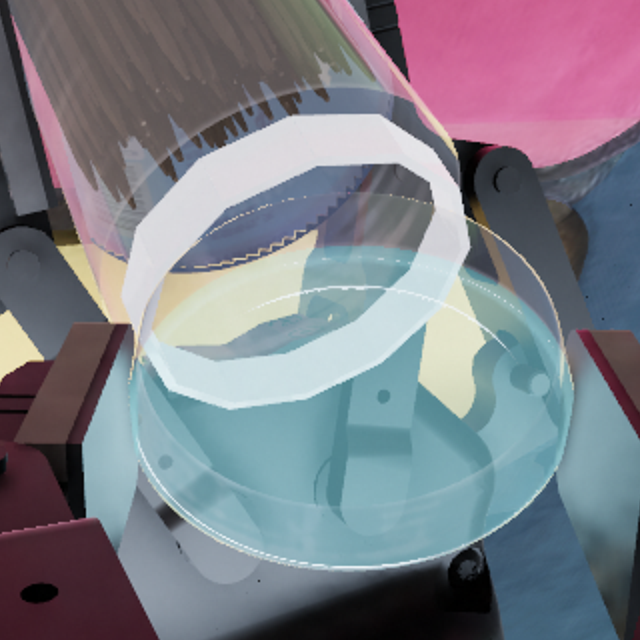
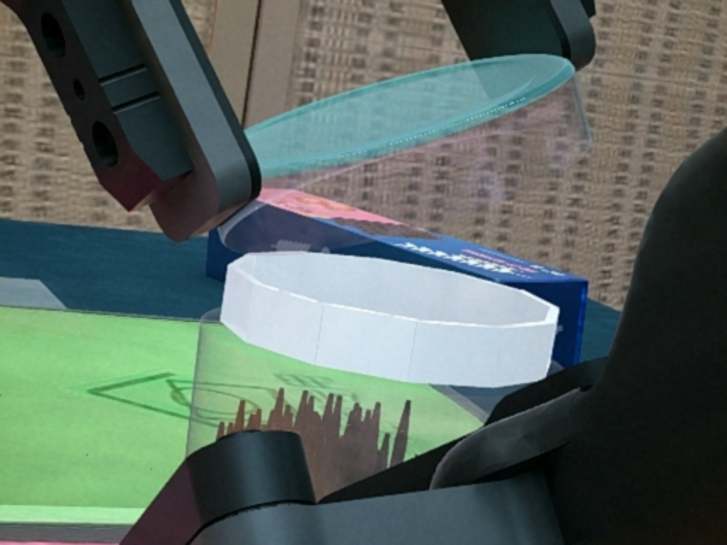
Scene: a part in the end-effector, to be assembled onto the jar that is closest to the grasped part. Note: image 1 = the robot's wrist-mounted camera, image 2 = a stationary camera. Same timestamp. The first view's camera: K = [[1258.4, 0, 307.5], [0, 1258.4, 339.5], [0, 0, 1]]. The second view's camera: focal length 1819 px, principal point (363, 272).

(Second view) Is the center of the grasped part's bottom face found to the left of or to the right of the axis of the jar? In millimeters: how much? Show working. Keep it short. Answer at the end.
Leading end at (405, 189), jar at (395, 285)
Gap along the axis ≈ 14.0 mm
Pushed straight on, it lands at (391, 285)
Its miss has a component of 4.5 px to the left
Scale that way ≈ 6.95 px/mm
Offset = 4.5 / 6.95 = 0.6 mm
=> left, 0.6 mm

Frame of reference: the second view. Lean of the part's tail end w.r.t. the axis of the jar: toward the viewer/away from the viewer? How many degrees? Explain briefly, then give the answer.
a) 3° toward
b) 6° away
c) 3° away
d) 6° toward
If it were straight, the part would be seen about 84° from end-on
It's seen about 78° from end-on
Its tail end leans 84 - 78 = 6° toward the viewer, so its leading end points away from the viewer
=> d

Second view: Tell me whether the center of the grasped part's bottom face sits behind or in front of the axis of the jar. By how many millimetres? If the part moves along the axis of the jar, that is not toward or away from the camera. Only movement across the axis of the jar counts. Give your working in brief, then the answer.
The second view: leading end at (405, 189), jar at (395, 285)
The first view: leading end at (348, 366), jar at (310, 292)
Let g be the gap along the axis, d the offset away from the second view's camera, and s the offset to the right in the second view
s ≈ -0.7 mm
In the second view it looks 13.8 mm out along the axis: 0.99 g + 0.16 d = 13.8
In the first view it looks -0.3 mm across the axis (right is positive): 0.85 d + 0.53 s = -0.3
Solving: g = 13.9 mm, d = 0.1 mm
=> behind, 0.1 mm

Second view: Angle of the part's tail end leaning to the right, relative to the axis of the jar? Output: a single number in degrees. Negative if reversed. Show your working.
Leading end at (405, 189)
10 mm back along its center line: (387, 122)
If it were straight, that would be at (416, 120)
The difference has a component of 28.1 px to the left
At about 7.06 px/mm, that's 28.1 / 7.06 = 4.0 mm
Its tail end leans asin(4.0 / 10) = 24° that way, so its leading end points to the right
=> -24
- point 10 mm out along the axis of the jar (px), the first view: (339, 344)
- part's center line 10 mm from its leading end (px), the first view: (349, 420)
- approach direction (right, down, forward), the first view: [-0.37, -0.71, 0.59]
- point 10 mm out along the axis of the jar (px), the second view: (406, 217)
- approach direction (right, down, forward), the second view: [-0.15, 0.98, 0.16]
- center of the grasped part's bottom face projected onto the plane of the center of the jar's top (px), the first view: (307, 291)
